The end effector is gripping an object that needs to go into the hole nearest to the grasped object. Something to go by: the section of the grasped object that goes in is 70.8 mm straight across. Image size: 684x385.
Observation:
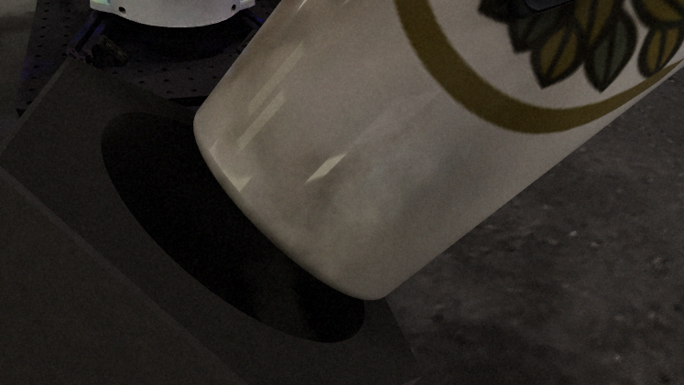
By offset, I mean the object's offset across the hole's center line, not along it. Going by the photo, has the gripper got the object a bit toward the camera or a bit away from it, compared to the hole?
A bit away from the camera, 6.6 mm.
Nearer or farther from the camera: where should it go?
nearer
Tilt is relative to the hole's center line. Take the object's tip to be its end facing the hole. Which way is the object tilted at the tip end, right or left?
Left
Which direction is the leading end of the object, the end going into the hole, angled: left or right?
left
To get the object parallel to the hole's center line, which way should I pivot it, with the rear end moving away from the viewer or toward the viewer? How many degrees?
2.3° toward
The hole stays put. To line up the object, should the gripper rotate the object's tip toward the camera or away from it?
Rotate the tip 2.3° away from the camera.
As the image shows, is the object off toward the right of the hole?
Yes
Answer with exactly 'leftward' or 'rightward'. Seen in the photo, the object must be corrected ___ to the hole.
leftward
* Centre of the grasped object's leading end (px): [291, 206]
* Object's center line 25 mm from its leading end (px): [359, 137]
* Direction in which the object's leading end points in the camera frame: [-0.70, 0.69, 0.18]
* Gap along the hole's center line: 0.69 cm
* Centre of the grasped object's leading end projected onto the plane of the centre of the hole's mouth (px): [274, 225]
